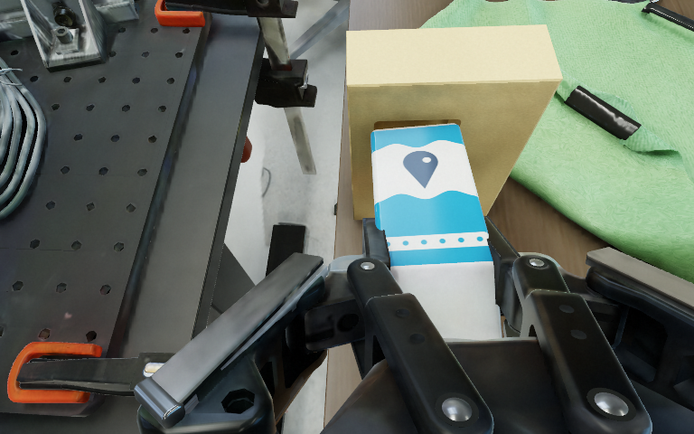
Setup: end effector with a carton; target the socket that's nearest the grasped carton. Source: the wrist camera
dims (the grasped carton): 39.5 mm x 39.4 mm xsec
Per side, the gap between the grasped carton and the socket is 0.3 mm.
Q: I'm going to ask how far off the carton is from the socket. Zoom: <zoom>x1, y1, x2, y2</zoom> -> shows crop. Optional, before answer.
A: <zoom>190, 24, 600, 434</zoom>
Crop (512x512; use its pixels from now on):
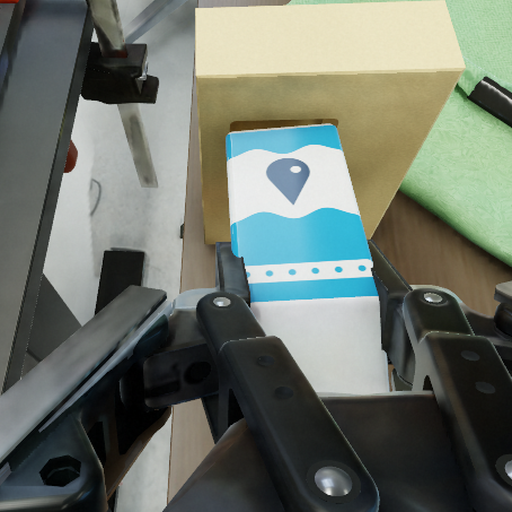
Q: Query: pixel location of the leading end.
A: (279, 166)
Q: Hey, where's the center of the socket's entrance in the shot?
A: (279, 152)
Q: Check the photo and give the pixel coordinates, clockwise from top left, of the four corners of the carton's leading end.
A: (225, 130), (334, 120), (327, 199), (233, 206)
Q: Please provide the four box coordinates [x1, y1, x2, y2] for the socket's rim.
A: [228, 118, 340, 181]
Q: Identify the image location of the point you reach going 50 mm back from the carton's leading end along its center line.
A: (294, 269)
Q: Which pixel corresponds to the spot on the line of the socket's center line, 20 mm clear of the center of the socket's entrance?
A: (283, 195)
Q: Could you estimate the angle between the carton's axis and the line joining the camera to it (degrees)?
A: 41.0°
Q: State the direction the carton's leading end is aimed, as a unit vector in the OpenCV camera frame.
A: [0.01, -0.75, 0.67]
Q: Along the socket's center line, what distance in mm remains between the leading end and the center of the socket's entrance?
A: 9.8 mm
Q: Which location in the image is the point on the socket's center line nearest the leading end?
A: (281, 173)
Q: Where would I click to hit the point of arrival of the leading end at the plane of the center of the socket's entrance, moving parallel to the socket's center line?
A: (278, 146)
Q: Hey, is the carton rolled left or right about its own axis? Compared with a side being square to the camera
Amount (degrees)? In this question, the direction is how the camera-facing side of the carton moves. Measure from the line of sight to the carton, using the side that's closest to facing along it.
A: Right, 5.9°
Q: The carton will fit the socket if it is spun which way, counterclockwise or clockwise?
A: clockwise
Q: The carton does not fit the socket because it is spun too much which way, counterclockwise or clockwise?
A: counterclockwise
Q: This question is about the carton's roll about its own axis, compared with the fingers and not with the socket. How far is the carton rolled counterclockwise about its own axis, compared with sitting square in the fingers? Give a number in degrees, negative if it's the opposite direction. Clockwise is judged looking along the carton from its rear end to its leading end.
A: 6.2
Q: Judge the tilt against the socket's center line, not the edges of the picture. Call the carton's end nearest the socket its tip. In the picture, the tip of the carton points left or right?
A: left
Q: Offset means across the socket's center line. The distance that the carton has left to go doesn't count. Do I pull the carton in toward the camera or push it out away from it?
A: Push it out away from the camera, 4.6 mm.
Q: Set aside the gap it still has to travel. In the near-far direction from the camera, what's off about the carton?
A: It's too near the camera.
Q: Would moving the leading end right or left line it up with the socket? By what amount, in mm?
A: Right, 0.3 mm
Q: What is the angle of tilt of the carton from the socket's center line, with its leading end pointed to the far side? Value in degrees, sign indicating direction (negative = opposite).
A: 14.6
